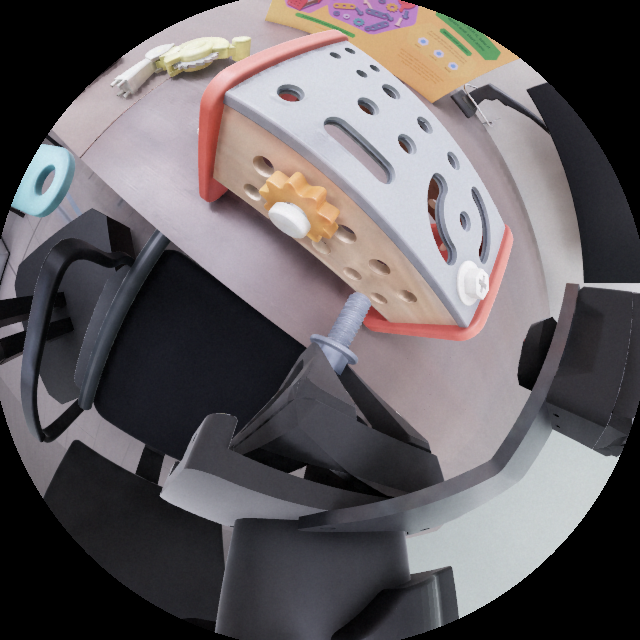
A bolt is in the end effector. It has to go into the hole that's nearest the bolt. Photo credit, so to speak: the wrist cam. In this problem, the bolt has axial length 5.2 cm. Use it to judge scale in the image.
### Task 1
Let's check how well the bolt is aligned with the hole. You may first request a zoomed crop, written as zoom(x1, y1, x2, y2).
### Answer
zoom(250, 250, 430, 430)
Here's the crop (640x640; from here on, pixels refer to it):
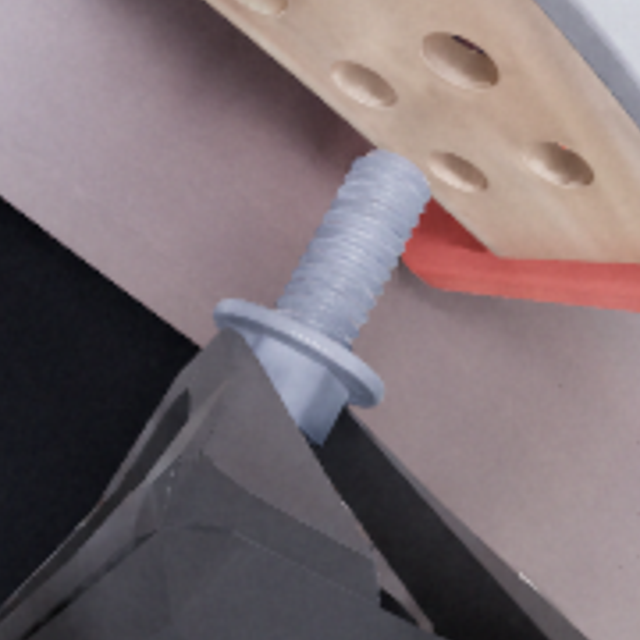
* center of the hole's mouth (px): [459, 61]
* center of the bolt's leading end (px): [398, 172]
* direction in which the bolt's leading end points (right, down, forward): [0.48, -0.82, 0.30]
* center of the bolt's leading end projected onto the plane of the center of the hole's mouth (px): [457, 63]
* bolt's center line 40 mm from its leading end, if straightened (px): [296, 357]
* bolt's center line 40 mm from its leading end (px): [300, 356]

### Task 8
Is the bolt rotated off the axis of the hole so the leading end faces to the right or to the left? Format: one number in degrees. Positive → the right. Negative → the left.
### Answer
-1

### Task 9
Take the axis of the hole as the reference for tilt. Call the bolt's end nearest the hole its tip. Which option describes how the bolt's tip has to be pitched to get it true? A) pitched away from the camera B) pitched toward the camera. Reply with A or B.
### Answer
B

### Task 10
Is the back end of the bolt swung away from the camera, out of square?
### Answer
No
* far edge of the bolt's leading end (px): [390, 187]
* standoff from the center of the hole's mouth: 28 mm
